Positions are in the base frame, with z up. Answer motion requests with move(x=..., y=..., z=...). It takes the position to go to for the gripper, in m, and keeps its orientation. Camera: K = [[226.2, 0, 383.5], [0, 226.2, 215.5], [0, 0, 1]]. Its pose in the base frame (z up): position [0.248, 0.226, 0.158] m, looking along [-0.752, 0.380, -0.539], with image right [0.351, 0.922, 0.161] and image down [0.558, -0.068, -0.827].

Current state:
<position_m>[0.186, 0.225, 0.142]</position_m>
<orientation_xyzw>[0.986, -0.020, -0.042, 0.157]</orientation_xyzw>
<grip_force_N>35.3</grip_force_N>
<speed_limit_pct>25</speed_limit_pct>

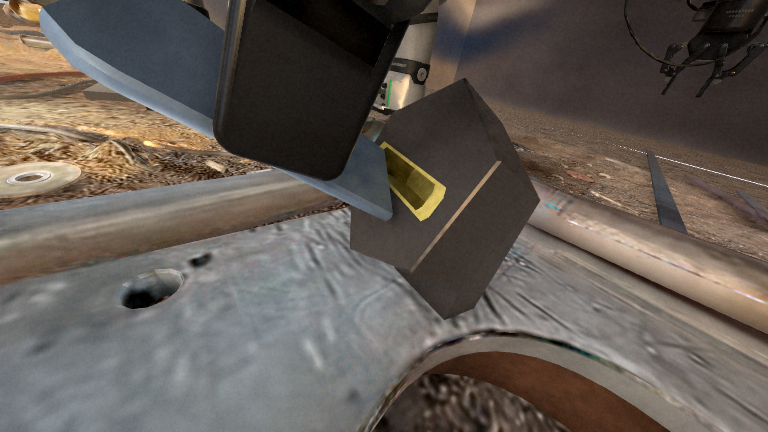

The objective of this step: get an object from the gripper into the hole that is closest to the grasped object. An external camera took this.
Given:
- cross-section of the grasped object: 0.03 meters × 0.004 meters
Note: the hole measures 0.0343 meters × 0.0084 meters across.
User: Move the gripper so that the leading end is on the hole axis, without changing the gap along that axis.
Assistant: move(x=0.188, y=0.227, z=0.147)
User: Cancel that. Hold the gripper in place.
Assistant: move(x=0.186, y=0.225, z=0.142)
